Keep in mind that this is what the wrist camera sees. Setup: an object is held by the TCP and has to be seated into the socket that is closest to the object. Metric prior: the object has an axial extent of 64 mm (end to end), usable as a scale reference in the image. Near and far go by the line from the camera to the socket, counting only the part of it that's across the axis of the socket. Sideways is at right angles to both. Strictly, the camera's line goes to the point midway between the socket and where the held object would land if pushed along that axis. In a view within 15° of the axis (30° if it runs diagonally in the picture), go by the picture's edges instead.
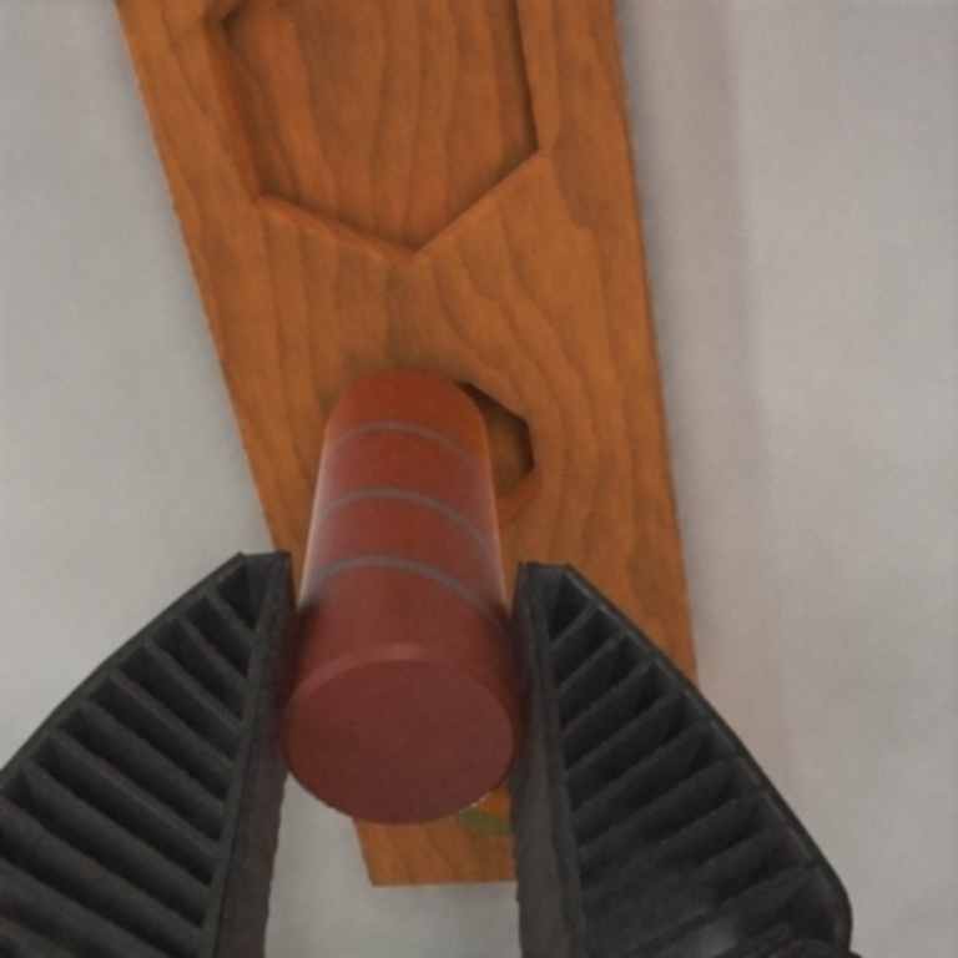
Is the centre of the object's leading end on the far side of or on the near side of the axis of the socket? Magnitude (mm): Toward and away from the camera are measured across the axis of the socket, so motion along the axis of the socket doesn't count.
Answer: near side, 2.9 mm
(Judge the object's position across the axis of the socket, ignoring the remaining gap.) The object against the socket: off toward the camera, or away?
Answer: toward the camera
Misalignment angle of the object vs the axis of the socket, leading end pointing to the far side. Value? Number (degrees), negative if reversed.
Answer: -1
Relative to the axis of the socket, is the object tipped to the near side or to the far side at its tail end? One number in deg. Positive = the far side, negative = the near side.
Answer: 1
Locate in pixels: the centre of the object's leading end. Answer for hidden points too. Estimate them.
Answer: [406, 440]
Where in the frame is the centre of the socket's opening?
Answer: [452, 466]
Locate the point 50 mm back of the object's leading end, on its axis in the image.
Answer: [402, 655]
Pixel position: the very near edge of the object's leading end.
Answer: [435, 372]
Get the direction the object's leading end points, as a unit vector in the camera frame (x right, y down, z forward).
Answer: [-0.05, -0.50, 0.86]
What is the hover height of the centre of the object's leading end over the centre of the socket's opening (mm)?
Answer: 4.4 mm
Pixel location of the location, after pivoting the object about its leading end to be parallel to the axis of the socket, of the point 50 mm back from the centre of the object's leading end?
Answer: [315, 620]
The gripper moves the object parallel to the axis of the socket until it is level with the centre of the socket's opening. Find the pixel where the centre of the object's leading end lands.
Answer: [411, 429]
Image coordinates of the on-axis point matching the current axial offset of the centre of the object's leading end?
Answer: [447, 477]
